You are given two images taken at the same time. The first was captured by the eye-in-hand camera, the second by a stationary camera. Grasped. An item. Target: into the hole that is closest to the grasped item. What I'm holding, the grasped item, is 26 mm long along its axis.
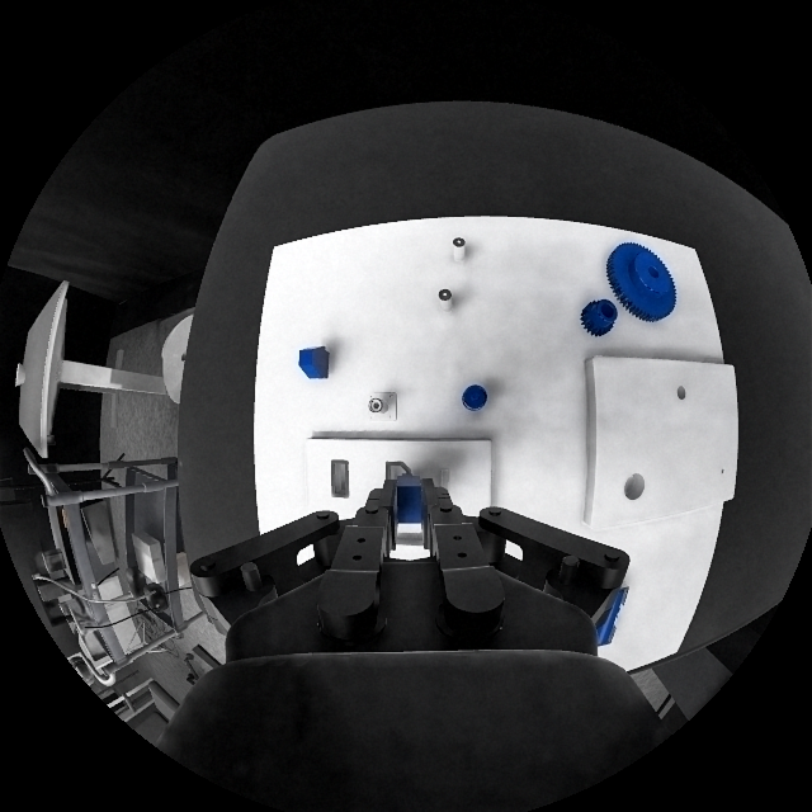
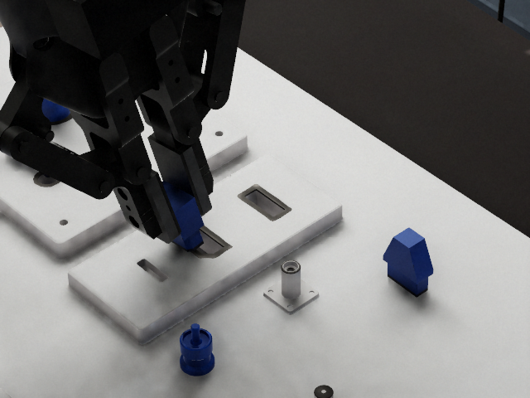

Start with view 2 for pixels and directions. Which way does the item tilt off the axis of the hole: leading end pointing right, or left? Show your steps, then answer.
Leading end at (185, 241)
20 mm back along its center line: (172, 207)
If it were straight, that would be at (183, 206)
The difference has a component of 10.7 px left
At about 2.35 px/mm, that's 10.7 / 2.35 = 4.6 mm
Its rear end leans asin(4.6 / 20) = 13° that way, so its leading end points right
Final answer: right

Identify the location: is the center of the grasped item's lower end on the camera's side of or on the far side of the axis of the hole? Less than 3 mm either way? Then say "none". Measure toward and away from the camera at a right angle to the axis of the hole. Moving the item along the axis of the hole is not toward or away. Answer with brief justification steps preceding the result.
View 2: leading end at (185, 241), hole at (201, 241)
View 1: leading end at (408, 486), hole at (398, 481)
Let g be the gap along the axis, d the offset away from view 2's camera, and s the offset to the right in view 2
s ≈ -6.9 mm
In view 2 it looks 0.5 mm out along the axis: 0.75 g + 0.67 d = 0.5
In view 1 it looks -2.3 mm out along the axis: 0.27 g + 0.95 d + 0.13 s = -2.3
Solving: g = 2.7 mm, d = -2.2 mm
Final answer: none
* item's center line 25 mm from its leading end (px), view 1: (409, 504)
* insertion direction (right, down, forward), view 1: [0.17, 0.07, 0.98]
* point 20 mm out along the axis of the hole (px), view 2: (199, 206)
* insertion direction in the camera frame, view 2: [0.02, 0.76, 0.65]
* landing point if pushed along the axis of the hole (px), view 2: (186, 246)
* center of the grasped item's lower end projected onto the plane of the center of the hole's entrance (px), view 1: (409, 485)

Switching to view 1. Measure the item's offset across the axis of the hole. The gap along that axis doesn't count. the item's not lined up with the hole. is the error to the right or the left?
to the right

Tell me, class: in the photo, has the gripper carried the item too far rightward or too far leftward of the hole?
It has carried it too far rightward.
